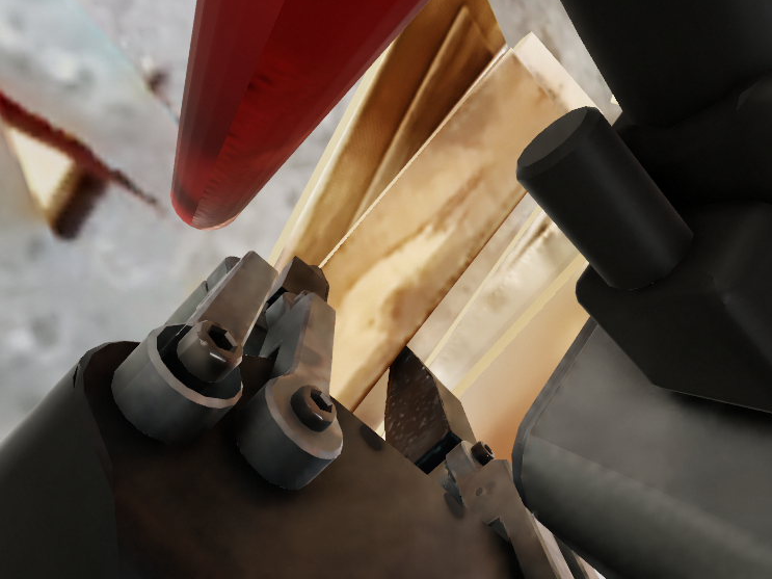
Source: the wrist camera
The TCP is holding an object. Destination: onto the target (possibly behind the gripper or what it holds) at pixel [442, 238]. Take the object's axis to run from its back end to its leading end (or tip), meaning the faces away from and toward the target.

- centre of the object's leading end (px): [403, 258]
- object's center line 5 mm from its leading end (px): [409, 257]
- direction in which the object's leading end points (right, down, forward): [-0.39, 0.04, 0.92]
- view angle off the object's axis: 24°
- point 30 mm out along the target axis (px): [481, 230]
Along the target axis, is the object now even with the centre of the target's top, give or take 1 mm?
no
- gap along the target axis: 11.3 mm
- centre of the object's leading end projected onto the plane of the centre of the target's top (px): [392, 260]
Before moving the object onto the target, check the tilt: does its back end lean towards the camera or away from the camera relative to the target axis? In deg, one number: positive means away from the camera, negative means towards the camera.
1
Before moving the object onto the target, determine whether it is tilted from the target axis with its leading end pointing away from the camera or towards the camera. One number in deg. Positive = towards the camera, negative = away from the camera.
1
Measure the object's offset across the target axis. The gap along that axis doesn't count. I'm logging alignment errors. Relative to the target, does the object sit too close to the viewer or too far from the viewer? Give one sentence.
It sits too close to the viewer.
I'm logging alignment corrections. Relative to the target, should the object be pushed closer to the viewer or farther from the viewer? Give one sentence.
It should be pushed farther from the viewer.
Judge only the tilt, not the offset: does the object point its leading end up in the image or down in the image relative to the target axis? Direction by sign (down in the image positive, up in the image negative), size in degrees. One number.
1
